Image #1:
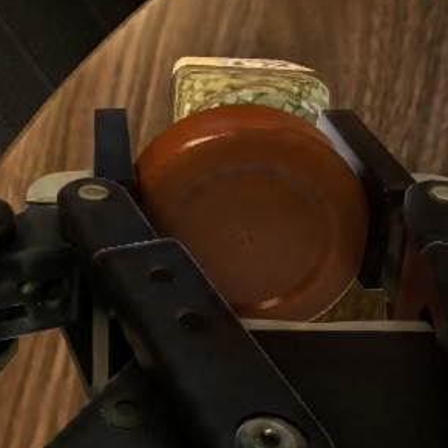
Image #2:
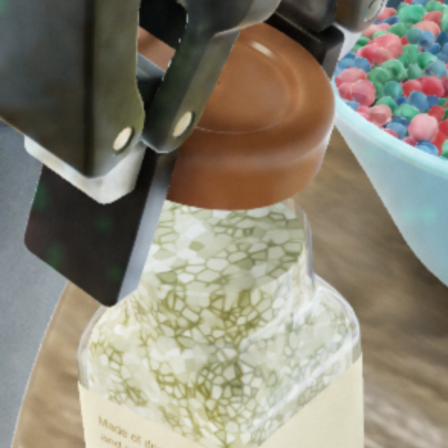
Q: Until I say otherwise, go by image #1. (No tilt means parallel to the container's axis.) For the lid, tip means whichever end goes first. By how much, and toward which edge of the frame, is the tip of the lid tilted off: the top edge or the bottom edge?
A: 14.0° toward the top edge

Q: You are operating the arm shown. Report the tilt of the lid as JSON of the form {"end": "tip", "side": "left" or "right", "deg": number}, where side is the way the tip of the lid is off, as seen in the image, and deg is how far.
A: {"end": "tip", "side": "left", "deg": 5.5}

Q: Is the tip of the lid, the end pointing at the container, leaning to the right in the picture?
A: No

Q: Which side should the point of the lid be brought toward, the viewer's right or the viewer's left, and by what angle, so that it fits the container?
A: The viewer's right, 5.5°

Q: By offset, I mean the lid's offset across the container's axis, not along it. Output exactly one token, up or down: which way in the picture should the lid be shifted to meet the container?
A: up

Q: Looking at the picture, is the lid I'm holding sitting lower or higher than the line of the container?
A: lower

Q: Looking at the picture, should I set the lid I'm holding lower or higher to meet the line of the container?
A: higher

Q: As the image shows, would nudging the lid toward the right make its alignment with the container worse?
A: No
